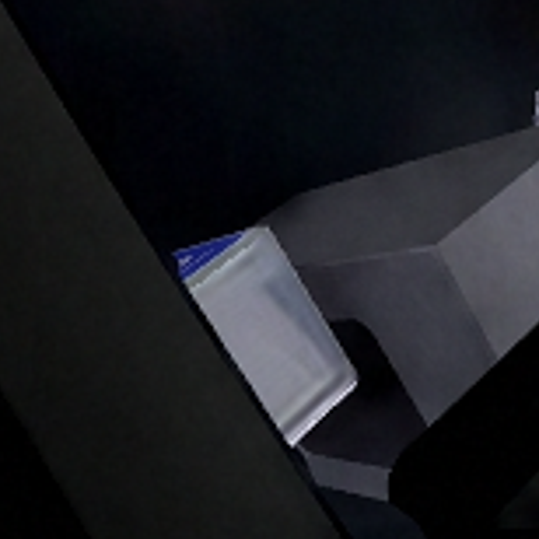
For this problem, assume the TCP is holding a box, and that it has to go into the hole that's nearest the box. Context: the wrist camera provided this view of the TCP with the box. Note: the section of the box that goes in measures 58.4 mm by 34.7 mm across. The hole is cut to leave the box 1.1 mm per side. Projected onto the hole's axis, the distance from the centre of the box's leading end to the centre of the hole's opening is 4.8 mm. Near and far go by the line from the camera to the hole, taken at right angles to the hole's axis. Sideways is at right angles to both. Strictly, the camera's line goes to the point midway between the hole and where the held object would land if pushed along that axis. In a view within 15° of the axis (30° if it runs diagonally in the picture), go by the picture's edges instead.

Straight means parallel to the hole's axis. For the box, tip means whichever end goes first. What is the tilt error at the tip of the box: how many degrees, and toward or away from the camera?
5° away from the camera

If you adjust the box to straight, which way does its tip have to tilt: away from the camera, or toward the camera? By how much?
Toward the camera, 5 degrees

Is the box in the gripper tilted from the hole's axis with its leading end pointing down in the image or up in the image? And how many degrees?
up, 3°

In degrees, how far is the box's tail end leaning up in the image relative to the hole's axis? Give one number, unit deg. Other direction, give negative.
-3

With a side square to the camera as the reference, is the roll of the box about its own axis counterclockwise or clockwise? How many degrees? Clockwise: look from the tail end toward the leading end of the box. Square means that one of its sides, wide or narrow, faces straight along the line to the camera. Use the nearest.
clockwise, 14°
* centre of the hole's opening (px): (329, 396)
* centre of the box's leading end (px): (244, 310)
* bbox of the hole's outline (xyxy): [223, 318, 460, 481]
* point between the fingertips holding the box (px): (173, 398)
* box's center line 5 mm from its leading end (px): (227, 324)
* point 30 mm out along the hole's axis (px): (219, 485)
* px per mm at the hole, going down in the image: 4.8
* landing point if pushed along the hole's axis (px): (262, 297)
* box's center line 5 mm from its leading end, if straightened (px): (226, 324)
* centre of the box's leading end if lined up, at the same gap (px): (313, 410)
